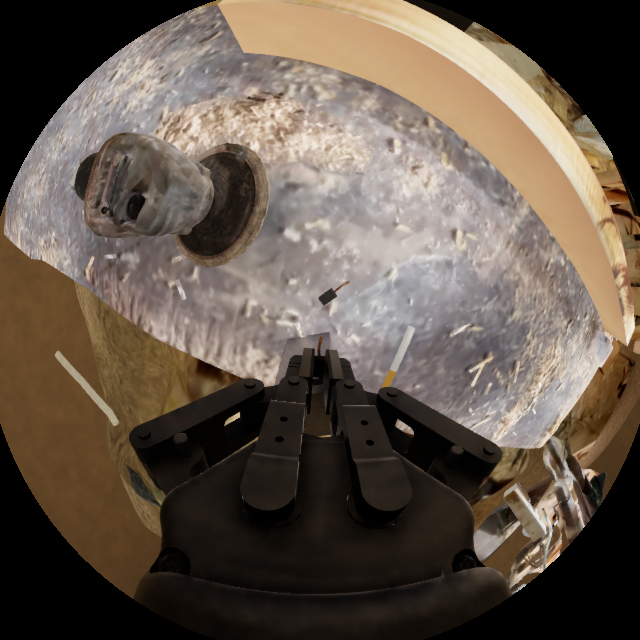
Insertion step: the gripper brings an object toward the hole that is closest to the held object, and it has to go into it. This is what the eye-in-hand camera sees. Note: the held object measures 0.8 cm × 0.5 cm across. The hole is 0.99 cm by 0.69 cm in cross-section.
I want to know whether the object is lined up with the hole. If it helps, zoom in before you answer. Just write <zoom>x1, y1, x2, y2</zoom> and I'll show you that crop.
<zoom>270, 300, 370, 400</zoom>
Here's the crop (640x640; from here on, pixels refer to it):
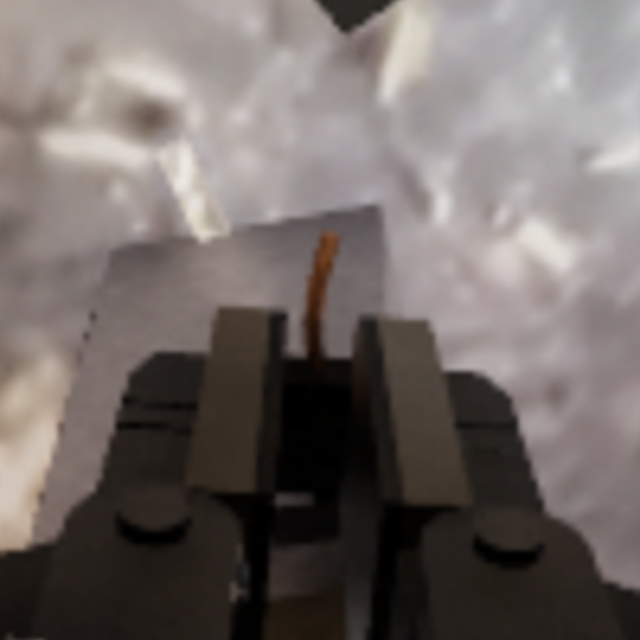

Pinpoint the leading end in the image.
[306, 482]

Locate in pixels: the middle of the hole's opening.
[312, 522]

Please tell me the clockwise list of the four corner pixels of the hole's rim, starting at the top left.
[265, 508], [360, 494], [361, 536], [262, 550]

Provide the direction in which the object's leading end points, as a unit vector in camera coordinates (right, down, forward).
[-0.08, 0.90, 0.43]

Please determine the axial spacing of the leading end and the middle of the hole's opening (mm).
2.9 mm

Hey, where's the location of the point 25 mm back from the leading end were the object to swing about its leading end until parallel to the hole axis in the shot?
[254, 268]

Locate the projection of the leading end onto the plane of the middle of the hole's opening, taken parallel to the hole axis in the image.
[312, 504]

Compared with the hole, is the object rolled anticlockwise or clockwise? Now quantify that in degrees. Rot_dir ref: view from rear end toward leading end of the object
Can't tell exactly from this view: somewhere between 15 degrees clockwise and 17 degrees anticlockwise. A closer look or another angle would help.

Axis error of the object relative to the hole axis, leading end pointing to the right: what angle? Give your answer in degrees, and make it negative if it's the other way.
-15

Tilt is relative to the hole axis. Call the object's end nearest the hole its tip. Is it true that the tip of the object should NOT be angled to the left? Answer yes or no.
yes

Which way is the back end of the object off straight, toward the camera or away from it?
Toward the camera, by 5°.

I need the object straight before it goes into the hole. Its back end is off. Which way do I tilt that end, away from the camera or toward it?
Away from the camera.

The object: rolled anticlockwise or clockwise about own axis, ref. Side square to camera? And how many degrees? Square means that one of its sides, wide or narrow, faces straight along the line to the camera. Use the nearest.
Unclear from this view: somewhere between 21 degrees clockwise and 11 degrees anticlockwise. A closer look or another angle would help.

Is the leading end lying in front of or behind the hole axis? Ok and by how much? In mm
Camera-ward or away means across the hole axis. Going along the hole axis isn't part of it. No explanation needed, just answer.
Behind, 3.0 mm

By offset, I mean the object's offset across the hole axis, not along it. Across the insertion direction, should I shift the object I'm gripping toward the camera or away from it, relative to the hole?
I should shift it toward the camera.

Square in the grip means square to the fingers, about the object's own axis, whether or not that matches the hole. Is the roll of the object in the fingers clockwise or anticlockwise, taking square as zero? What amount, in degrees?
Can't tell exactly from this view: somewhere between 10 degrees clockwise and 21 degrees anticlockwise. A closer look or another angle would help.

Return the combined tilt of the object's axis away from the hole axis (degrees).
16 degrees
